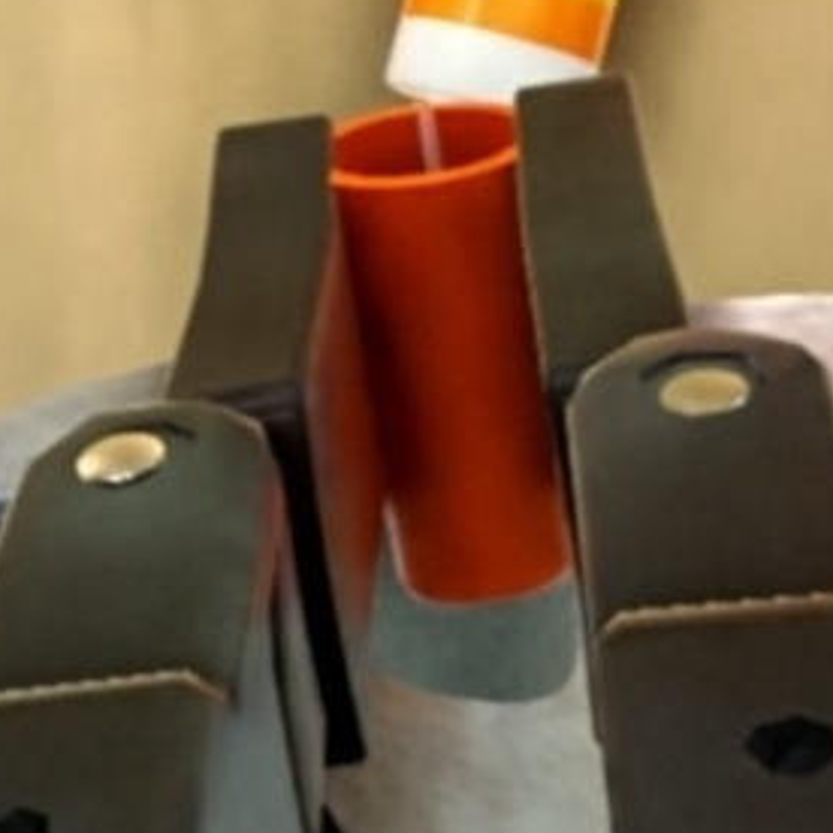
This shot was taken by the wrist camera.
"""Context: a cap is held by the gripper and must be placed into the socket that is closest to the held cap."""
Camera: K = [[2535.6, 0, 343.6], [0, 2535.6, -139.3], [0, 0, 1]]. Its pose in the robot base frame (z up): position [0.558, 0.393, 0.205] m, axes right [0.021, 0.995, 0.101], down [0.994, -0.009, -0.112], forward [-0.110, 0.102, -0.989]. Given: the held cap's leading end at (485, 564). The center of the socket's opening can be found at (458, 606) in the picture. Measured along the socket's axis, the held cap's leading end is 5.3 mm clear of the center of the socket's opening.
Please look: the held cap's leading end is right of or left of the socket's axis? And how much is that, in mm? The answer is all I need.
Right, 0.8 mm
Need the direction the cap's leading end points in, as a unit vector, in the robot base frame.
[0.94, 0.16, -0.29]
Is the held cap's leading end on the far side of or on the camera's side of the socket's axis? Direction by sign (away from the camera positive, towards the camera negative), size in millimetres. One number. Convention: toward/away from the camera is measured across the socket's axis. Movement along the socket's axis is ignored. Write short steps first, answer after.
Leading end at (485, 564), socket at (458, 606)
Gap along the axis ≈ 5.3 mm
Pushed straight in, it lands at (464, 627)
Its miss has a component of 17.5 px towards the camera
Scale that way ≈ 11.12 px/mm
Offset = 17.5 / 11.12 = 1.6 mm
So: -1.6
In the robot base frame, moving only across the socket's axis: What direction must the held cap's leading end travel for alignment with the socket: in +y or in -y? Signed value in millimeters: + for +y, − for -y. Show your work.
Move right ≈ -0.8 mm, along [0.34, 0.92, 0.19]
Move away from the camera ≈ 1.6 mm, along [-0.49, 0.35, -0.80]
y: -0.8 × 0.92 + 1.6 × 0.35 = -0.2 mm
So: -0.2
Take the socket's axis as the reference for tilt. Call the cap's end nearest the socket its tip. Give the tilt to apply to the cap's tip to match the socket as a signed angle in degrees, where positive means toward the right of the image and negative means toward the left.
-24°
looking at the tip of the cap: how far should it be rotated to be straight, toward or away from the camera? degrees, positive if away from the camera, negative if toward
+11°
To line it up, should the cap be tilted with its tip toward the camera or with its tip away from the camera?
Tilt it 11° with its tip away from the camera.
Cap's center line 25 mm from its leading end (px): (428, 178)
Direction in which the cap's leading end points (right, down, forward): [0.15, 0.97, 0.20]
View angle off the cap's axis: 63°
